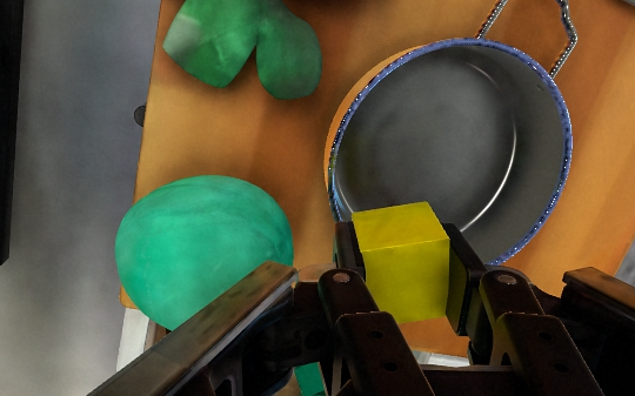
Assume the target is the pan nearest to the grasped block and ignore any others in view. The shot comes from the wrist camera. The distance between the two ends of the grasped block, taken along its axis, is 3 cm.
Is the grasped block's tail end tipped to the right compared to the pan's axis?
No
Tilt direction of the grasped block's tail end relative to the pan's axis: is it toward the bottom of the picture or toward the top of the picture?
Down
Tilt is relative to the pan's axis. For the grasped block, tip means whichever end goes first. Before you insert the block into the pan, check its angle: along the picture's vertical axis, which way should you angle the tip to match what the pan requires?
Down
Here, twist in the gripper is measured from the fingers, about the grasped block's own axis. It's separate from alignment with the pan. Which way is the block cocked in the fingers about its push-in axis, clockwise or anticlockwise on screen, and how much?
anticlockwise, 8°
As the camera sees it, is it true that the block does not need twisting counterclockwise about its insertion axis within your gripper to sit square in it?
Yes
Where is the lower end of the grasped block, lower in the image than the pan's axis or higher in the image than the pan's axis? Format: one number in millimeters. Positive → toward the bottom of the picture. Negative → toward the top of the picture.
19.6
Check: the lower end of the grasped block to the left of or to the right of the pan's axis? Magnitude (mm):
Left, 29.0 mm
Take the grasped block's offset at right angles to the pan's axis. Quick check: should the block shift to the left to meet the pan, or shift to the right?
It should shift to the right.
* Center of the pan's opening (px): (452, 173)
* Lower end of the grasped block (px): (390, 242)
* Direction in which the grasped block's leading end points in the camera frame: [-0.06, -0.41, 0.91]
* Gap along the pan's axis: 18.0 mm
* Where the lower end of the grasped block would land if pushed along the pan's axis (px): (377, 223)
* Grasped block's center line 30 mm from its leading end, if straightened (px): (419, 282)
